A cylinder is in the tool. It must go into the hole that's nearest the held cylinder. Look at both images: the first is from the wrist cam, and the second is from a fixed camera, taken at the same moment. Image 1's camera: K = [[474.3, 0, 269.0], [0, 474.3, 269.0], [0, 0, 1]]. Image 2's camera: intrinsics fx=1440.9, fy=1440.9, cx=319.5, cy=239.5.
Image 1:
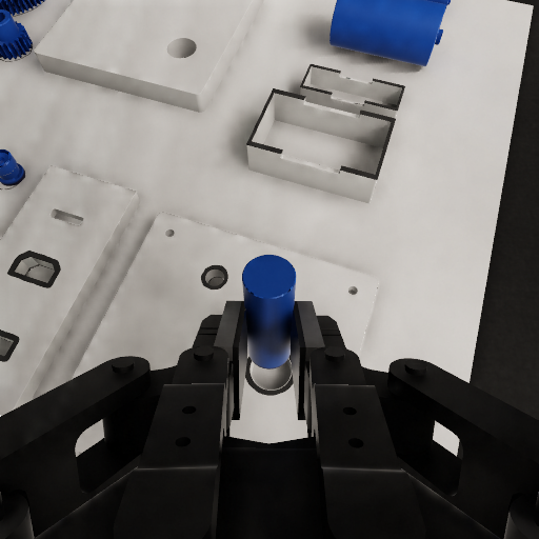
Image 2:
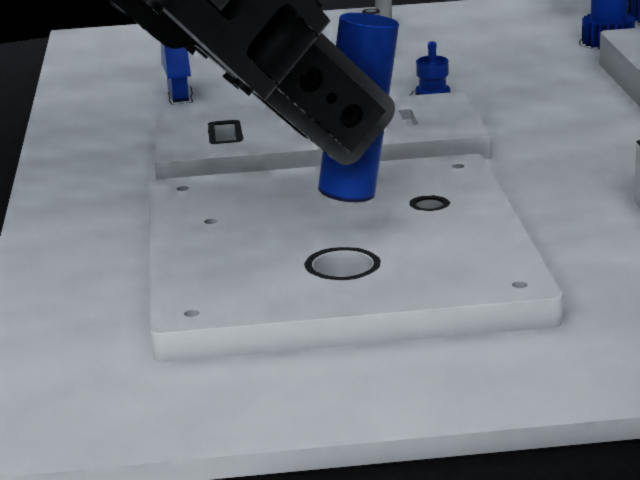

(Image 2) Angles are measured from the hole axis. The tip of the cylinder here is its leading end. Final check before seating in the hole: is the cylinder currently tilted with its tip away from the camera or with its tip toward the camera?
It is tilted with its tip 3.6° toward the camera.
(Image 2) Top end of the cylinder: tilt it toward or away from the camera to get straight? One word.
toward
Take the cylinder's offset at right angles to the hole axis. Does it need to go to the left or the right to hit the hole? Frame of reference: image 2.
left
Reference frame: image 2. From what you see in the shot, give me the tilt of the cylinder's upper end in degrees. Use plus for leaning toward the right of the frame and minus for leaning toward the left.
9.4°
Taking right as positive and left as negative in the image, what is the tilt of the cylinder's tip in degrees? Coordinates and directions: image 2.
-9.4°
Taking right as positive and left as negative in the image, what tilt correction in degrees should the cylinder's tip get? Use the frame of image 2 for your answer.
9.4°
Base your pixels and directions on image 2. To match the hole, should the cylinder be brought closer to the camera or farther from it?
Closer
